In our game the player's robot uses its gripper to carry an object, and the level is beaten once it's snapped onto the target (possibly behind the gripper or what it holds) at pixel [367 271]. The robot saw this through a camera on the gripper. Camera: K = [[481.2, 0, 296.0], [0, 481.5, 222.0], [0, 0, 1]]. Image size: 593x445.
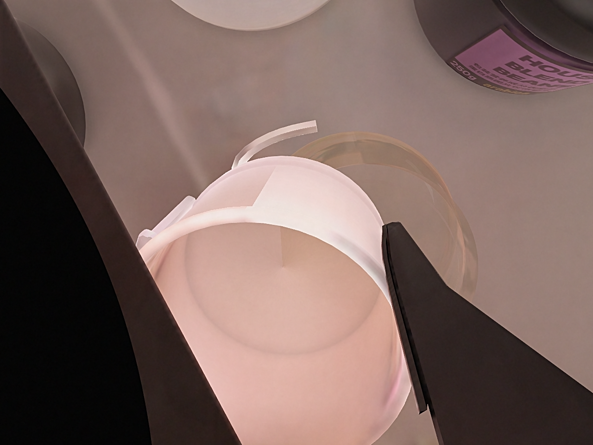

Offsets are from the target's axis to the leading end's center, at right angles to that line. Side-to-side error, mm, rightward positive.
-26.4 mm
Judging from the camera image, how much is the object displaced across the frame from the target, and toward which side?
26.4 mm toward the left
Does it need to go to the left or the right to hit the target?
right
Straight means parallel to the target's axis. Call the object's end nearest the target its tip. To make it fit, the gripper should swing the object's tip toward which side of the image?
Left
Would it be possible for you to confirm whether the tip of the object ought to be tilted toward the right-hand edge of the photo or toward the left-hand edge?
It ought to be tilted toward the left-hand edge.
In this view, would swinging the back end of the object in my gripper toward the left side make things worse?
Yes
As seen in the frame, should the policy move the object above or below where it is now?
Below
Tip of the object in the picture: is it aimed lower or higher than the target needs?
higher
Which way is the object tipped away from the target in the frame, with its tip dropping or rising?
rising
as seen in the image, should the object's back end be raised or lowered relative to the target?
it should be raised.
